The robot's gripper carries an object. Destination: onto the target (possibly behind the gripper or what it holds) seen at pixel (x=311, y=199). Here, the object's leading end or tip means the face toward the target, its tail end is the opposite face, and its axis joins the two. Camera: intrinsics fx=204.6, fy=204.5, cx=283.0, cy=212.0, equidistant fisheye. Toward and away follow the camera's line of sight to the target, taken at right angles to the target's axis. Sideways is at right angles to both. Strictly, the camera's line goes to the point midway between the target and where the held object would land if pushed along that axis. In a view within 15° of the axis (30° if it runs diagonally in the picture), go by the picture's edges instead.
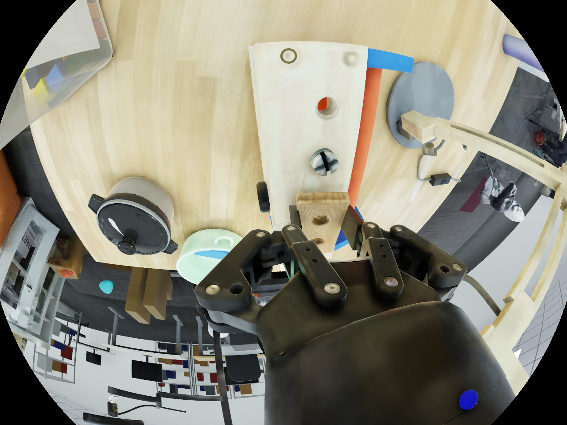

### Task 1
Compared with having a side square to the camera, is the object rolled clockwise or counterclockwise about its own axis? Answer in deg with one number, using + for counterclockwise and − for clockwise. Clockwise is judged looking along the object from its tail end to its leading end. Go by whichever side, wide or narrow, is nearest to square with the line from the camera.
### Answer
-9
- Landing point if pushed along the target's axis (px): (314, 216)
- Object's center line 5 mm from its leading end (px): (318, 228)
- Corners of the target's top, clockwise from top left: (252, 42), (369, 45), (330, 261), (280, 272)
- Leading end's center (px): (317, 224)
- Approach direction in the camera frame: [-0.18, -0.71, 0.68]
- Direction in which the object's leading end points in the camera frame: [-0.01, -0.80, 0.60]

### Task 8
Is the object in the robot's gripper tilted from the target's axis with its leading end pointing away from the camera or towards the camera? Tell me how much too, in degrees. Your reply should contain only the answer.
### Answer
Towards, 3°

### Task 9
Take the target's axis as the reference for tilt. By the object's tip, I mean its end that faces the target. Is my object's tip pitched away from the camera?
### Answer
No.
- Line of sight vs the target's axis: 46°

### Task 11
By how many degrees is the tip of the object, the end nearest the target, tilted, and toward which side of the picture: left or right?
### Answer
12° to the right

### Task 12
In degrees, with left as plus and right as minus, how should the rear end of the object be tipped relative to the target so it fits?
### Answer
-12°

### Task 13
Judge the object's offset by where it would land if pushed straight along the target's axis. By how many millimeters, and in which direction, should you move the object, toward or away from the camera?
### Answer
23.6 mm toward the camera
